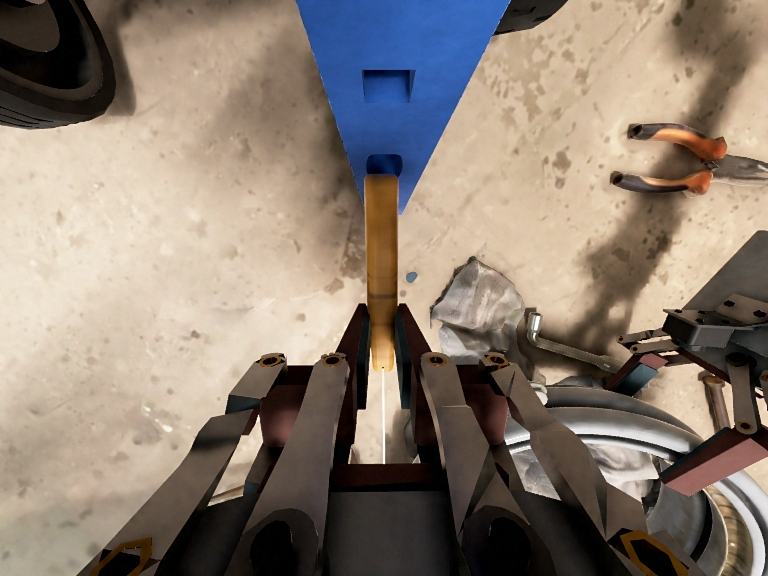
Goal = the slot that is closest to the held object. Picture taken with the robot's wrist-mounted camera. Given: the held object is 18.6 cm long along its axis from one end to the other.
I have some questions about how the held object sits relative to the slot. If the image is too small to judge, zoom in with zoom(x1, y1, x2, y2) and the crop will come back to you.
zoom(210, 0, 630, 420)
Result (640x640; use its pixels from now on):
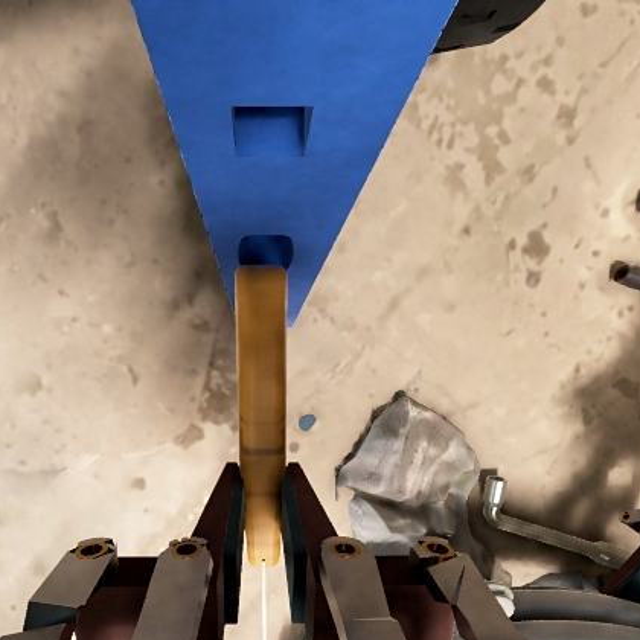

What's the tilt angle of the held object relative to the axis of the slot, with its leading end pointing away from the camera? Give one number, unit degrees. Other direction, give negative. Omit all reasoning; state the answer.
-6

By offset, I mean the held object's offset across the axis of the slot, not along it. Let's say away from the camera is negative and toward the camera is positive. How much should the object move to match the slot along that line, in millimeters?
-3.5 mm

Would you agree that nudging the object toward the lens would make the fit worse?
Yes
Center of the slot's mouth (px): (265, 258)
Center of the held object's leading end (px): (260, 268)
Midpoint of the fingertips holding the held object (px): (262, 491)
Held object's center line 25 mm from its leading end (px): (261, 347)
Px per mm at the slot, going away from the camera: 1.0
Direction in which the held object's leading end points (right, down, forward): [-0.01, -0.97, -0.24]
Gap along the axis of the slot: 4.2 mm
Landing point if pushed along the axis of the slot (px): (260, 254)
